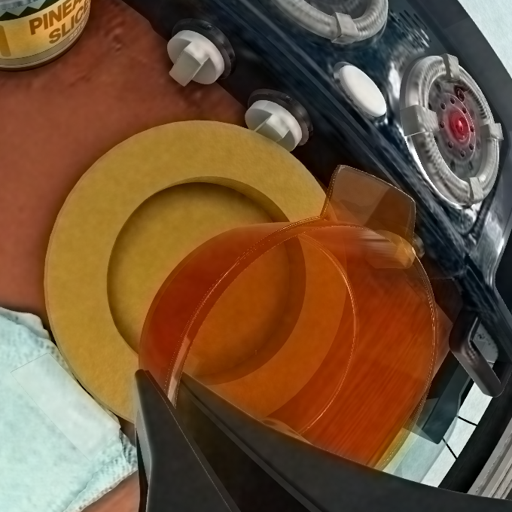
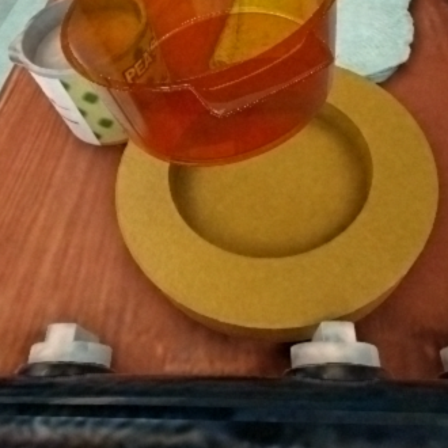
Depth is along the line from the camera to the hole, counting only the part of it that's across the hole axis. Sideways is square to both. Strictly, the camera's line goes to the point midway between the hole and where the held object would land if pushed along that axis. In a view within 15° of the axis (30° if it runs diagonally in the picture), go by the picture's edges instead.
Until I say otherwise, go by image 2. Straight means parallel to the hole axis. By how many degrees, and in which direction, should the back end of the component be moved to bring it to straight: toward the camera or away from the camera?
1.5°, toward the camera
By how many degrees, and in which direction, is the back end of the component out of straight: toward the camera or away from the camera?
1.5°, away from the camera
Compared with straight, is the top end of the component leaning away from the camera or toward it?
Away
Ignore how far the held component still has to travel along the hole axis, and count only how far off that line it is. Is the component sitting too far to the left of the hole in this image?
Yes
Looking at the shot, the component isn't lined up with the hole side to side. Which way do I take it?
Right
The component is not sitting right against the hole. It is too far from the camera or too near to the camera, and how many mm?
Too far from the camera, by 14.7 mm.
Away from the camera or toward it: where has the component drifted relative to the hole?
Away from it
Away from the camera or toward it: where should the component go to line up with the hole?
Toward it
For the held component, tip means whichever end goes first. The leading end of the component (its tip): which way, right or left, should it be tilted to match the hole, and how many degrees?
Left, 4.8°
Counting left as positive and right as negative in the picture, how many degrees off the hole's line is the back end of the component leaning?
4.8°
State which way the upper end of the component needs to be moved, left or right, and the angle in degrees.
Right, 4.8 degrees
